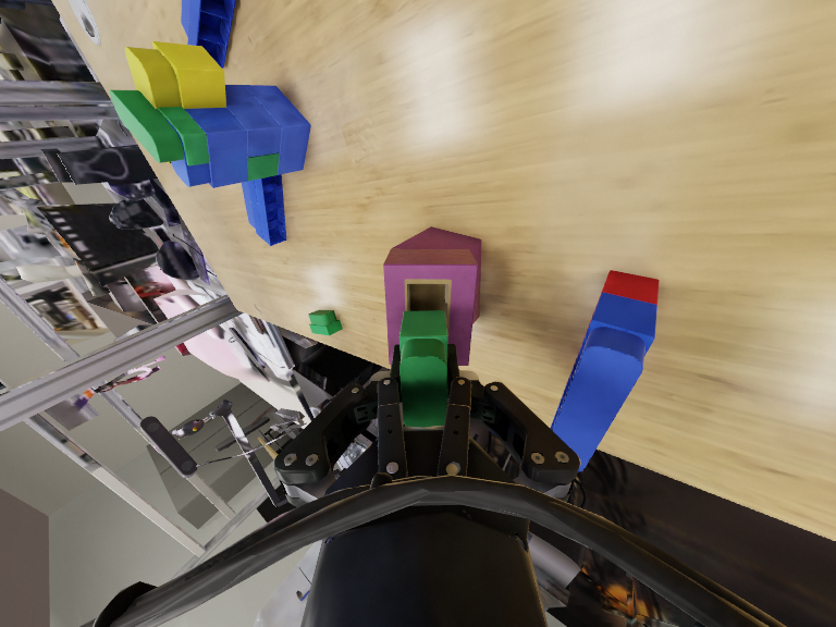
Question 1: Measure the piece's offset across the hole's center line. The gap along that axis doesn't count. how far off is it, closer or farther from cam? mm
farther, 16.8 mm

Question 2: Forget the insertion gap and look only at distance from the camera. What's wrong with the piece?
Too far from the camera.

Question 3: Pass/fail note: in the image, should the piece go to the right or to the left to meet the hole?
To the right

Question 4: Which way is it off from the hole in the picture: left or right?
Left

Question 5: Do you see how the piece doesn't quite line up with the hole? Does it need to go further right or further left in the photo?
It needs to go further right.

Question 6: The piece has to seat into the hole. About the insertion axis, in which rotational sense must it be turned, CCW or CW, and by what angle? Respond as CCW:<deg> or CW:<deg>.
CW:2

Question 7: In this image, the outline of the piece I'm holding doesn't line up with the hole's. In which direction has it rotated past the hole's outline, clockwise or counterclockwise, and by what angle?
Counterclockwise, 2°.

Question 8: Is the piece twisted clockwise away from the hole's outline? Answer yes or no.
No
